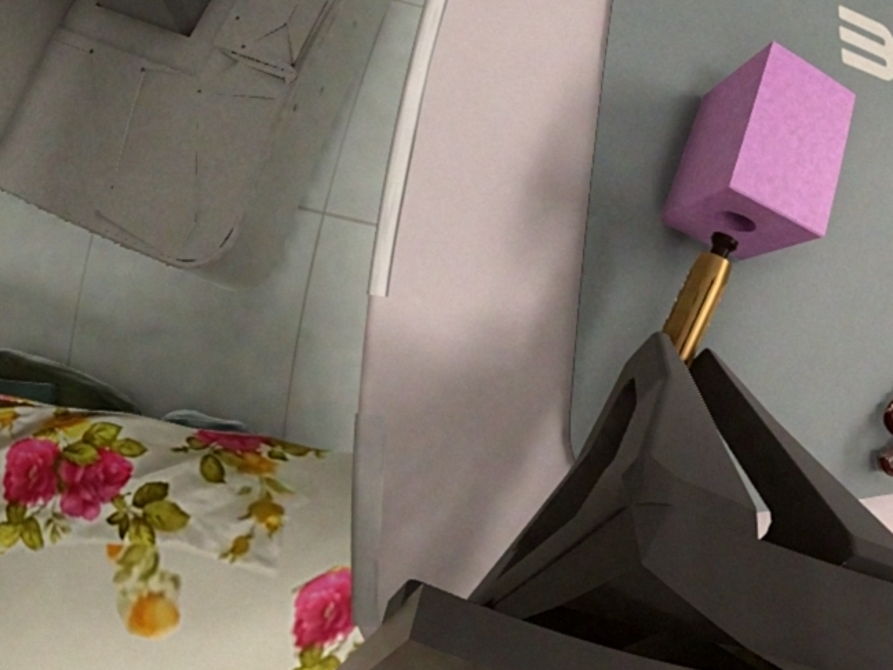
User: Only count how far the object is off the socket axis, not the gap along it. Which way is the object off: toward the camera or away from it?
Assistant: Toward the camera, 1.9 mm.
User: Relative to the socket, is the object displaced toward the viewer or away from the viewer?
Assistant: Toward the viewer
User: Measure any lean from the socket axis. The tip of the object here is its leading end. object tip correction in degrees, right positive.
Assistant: -7
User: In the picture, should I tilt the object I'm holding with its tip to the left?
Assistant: Yes
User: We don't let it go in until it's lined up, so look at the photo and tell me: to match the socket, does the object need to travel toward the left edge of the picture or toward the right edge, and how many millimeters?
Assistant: Toward the right edge, 0.8 mm
